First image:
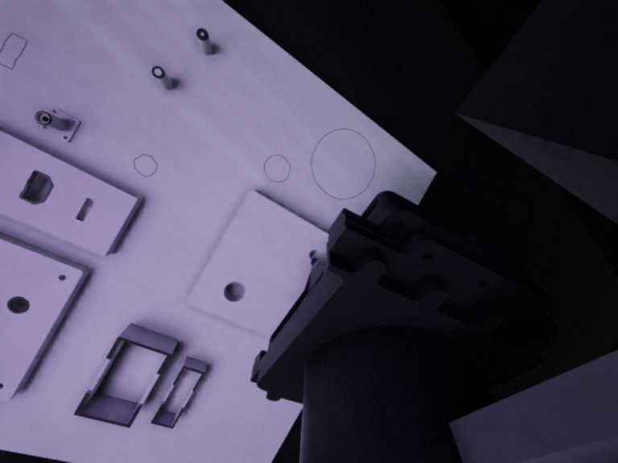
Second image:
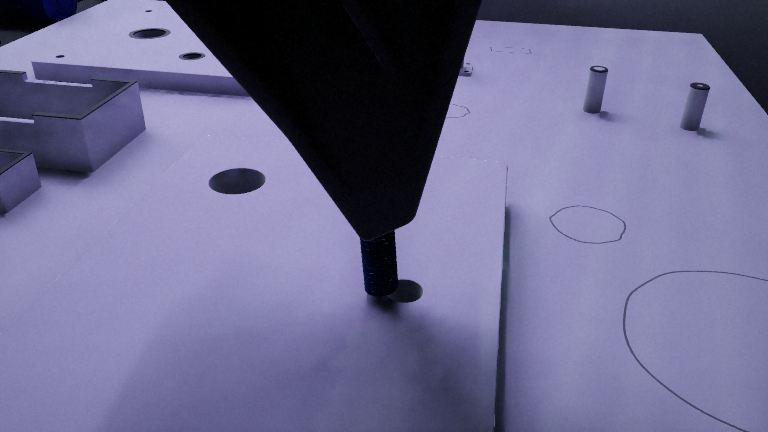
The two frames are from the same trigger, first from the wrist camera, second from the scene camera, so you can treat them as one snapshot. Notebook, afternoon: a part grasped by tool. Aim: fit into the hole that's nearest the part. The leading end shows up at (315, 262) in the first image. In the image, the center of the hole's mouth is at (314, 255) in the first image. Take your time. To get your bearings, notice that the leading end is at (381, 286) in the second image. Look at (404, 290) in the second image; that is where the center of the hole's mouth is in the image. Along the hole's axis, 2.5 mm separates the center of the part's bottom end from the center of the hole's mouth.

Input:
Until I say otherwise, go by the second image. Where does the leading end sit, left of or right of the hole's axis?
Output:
Left
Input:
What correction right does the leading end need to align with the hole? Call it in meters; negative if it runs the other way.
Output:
0.0054
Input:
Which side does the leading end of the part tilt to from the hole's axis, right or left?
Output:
Right
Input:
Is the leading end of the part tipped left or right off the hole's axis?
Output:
Right
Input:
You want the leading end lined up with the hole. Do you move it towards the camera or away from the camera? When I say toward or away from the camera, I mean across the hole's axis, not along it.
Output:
Away
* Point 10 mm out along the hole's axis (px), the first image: (317, 257)
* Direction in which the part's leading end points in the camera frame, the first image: [-0.23, -0.21, 0.95]
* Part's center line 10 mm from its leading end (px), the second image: (378, 251)
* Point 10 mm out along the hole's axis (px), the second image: (405, 255)
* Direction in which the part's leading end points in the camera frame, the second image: [0.06, 0.85, 0.52]
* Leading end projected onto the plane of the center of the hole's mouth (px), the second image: (381, 295)
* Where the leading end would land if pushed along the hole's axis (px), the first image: (314, 261)
